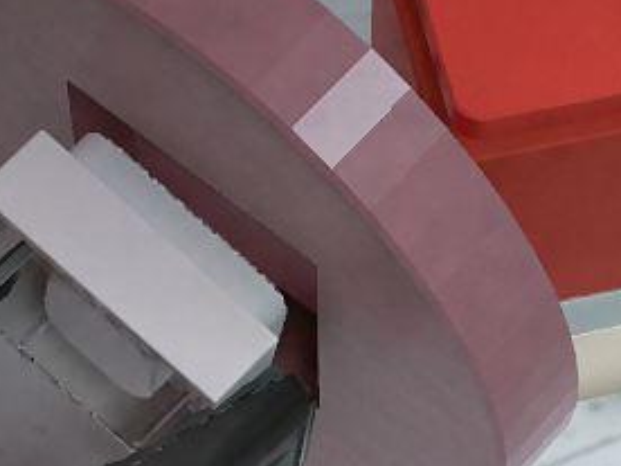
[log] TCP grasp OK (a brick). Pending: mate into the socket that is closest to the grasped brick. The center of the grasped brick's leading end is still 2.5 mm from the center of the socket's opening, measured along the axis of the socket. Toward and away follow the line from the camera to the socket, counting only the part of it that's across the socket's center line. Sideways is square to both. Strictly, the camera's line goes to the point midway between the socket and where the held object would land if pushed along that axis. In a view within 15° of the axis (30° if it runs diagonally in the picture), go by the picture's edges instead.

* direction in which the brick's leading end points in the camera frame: [0.62, -0.69, 0.37]

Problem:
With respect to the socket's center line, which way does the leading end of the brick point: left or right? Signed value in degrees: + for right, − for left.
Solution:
1
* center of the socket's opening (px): [196, 249]

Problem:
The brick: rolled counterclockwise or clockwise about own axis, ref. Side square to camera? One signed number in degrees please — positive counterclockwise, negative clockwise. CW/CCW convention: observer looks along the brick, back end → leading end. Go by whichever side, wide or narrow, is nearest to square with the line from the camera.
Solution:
11
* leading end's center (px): [180, 258]

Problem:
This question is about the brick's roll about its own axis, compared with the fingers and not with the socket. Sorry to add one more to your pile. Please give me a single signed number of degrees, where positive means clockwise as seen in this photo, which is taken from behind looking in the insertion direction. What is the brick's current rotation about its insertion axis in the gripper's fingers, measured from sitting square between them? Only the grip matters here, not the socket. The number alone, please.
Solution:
10

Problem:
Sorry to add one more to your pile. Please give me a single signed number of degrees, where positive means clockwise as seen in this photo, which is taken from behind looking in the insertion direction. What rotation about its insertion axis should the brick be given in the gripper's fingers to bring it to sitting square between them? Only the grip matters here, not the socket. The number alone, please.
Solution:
-10
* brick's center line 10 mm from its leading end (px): [113, 323]
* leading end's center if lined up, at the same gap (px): [180, 265]
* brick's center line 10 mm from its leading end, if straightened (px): [115, 324]
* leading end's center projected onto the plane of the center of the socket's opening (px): [196, 242]
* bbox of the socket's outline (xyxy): [65, 78, 319, 410]

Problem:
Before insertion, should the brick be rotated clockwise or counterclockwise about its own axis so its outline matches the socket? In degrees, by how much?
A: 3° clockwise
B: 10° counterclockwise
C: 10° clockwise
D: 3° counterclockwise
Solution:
B

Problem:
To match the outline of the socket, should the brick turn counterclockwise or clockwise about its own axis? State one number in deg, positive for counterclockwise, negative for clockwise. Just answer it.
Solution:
10

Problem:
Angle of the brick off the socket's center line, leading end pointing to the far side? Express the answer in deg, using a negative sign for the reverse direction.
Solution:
-1

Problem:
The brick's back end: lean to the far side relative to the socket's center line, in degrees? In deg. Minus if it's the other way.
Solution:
1
